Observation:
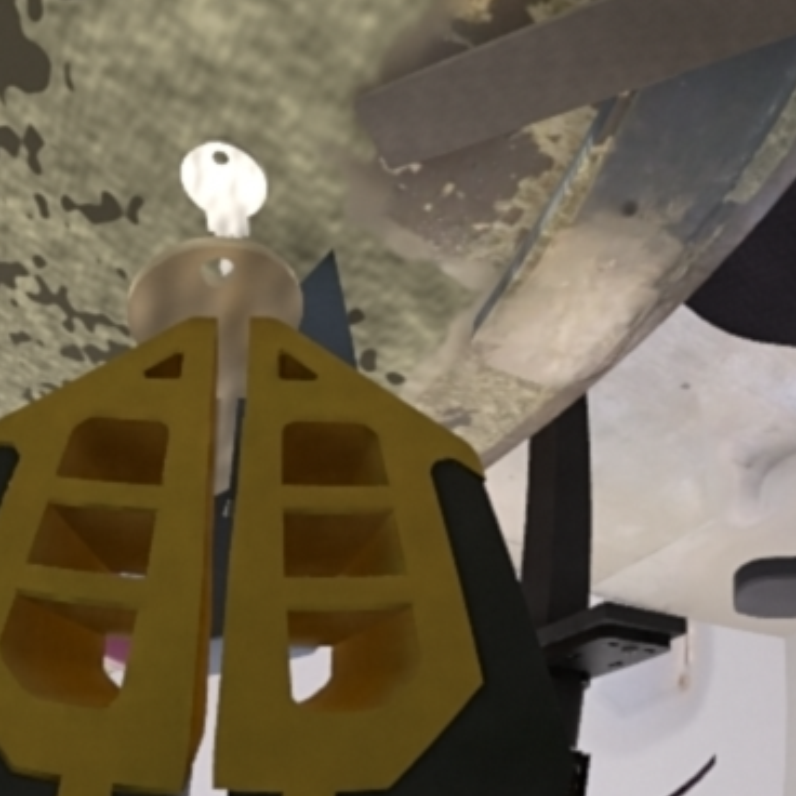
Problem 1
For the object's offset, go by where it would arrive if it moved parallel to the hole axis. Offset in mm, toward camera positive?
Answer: -2.6 mm

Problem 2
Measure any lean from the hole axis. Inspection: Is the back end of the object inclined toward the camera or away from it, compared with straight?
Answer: The back end is inclined 5° away from the camera.

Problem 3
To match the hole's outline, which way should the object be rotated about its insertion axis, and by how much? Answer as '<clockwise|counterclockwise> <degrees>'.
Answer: clockwise 22

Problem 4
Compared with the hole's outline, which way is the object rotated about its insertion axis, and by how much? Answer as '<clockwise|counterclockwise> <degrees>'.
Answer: counterclockwise 22

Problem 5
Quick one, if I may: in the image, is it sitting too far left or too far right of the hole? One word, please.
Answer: left

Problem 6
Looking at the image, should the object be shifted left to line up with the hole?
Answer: No

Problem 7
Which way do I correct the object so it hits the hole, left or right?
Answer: right
